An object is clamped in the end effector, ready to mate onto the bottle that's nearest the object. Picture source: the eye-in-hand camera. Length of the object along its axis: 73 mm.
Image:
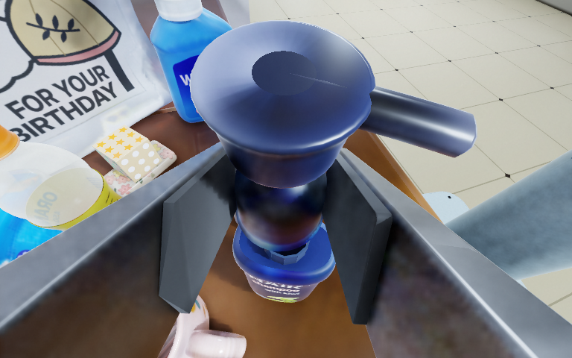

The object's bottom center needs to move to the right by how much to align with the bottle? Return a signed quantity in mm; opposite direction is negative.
4.9
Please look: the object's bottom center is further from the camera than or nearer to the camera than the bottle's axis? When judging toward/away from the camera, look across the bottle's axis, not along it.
nearer
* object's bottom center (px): [280, 205]
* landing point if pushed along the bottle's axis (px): [278, 237]
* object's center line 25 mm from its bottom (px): [280, 182]
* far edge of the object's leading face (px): [284, 167]
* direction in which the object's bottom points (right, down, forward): [-0.03, 0.45, 0.89]
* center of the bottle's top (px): [286, 232]
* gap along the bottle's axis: 44.8 mm
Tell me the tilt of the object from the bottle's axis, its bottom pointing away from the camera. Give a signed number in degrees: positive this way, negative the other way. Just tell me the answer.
7
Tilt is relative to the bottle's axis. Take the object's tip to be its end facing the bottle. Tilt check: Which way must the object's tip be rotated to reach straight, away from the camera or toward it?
The tip must be rotated 7° toward the camera.
